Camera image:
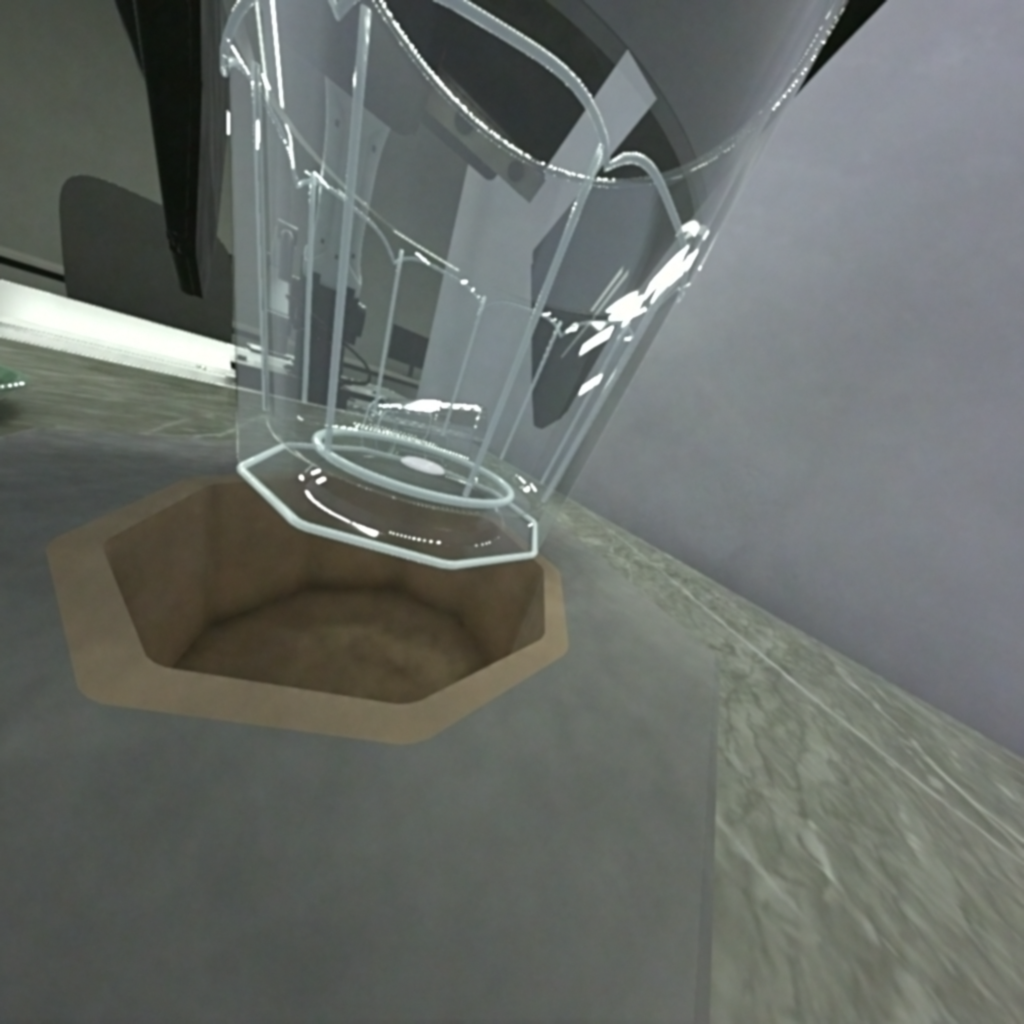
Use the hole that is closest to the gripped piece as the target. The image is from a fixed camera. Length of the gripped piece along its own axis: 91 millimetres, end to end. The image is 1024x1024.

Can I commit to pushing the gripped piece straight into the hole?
No. Swing the gripped piece's rear end 2 deg to the left, pivoting on its bottom. Shift the gripped piece 4.0 mm to the left and 12.4 mm nearer to the camera. Then slide it straight in.
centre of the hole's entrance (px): (384, 542)
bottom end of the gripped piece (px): (414, 497)
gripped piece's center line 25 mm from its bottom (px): (444, 390)
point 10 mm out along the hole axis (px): (394, 497)
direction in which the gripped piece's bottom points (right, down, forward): [-0.34, 0.90, 0.27]
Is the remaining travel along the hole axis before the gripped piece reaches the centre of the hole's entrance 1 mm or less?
no
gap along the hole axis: 6.4 mm
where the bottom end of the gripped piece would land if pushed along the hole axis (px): (408, 521)
